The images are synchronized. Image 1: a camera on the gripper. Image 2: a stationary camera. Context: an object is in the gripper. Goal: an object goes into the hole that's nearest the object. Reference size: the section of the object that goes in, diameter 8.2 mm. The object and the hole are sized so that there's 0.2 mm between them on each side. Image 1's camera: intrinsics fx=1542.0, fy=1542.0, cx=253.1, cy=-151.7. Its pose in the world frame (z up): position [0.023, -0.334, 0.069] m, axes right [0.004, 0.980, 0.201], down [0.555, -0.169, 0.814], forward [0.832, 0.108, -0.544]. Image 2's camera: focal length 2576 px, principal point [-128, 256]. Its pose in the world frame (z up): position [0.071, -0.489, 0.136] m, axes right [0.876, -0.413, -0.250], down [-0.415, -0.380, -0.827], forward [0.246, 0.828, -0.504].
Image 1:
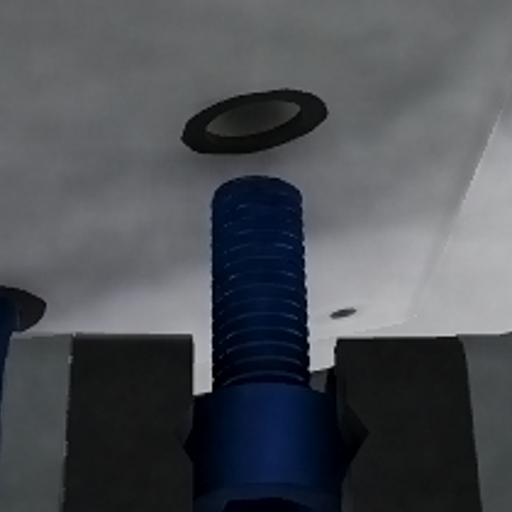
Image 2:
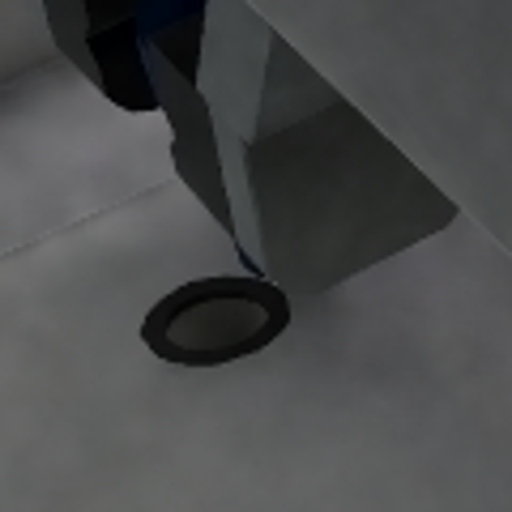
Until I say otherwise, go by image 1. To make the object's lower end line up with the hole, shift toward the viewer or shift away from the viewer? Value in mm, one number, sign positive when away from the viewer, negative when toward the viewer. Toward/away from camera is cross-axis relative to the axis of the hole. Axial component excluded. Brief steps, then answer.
Image 1: leading end at [256, 196], hole at [254, 123]
Image 2: leading end at [288, 248], hole at [215, 319]
Let g be the gap along the axis, d the offset away from image 1's camera, and s the offset to the right in image 1
s ≈ -1.2 mm
In image 1 it looks 6.3 mm out along the axis: 0.92 g + 0.39 d = 6.3
In image 2 it looks 7.2 mm across the axis (right is positive): 0.87 d - 0.49 s = 7.2
Solving: g = 3.6 mm, d = 7.6 mm
Answer: -7.6
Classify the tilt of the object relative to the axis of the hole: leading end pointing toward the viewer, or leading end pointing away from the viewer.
away
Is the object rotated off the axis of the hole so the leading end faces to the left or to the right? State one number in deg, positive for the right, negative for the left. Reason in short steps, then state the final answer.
Leading end at [256, 196]
20 mm back along its center line: [262, 414]
If it were straight, that would be at [305, 422]
The difference has a component of 39.3 px to the left
At about 12.23 px/mm, that's 39.3 / 12.23 = 3.2 mm
Its back end leans asin(3.2 / 20) = 9° that way, so its leading end points to the right
Answer: 9
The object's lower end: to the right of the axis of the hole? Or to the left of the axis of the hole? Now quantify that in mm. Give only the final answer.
1.2 mm left
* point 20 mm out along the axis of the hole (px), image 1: [304, 351]
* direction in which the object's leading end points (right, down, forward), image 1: [-0.02, -0.73, 0.68]
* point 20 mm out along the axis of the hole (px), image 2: [170, 116]
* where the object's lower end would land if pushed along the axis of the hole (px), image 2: [295, 283]
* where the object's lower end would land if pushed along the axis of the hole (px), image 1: [248, 159]
